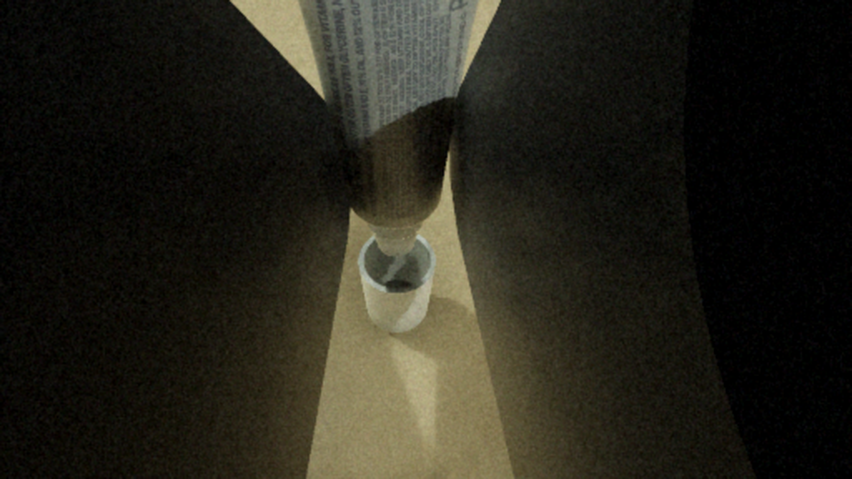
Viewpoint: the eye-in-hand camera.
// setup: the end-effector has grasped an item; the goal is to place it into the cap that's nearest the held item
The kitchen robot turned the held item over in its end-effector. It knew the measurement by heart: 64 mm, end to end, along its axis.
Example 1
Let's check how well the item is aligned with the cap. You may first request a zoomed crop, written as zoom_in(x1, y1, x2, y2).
zoom_in(250, 90, 510, 350)
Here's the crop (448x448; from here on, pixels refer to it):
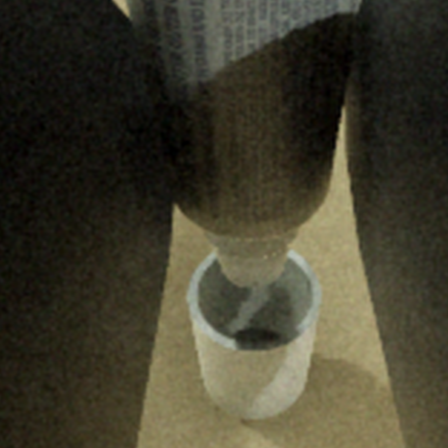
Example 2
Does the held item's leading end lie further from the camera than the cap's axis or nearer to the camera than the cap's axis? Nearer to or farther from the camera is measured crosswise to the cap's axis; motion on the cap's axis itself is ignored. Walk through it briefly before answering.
Lower end at (252, 265), cap at (254, 293)
Gap along the axis ≈ 2.9 mm
Pushed straight in, it lands at (252, 280)
Its miss has a component of 13.3 px further from the camera
Scale that way ≈ 7.33 px/mm
Offset = 13.3 / 7.33 = 1.8 mm
Answer: further
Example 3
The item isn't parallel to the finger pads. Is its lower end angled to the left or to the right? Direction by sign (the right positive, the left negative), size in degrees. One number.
-3
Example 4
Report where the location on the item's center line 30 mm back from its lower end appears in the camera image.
(249, 64)
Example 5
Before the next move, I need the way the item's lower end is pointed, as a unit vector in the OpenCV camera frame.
[-0.04, 0.56, 0.83]
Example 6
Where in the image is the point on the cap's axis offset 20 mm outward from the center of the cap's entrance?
(256, 177)
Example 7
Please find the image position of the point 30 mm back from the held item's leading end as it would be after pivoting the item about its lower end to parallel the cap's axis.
(254, 58)
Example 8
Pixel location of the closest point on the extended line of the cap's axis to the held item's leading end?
(254, 278)
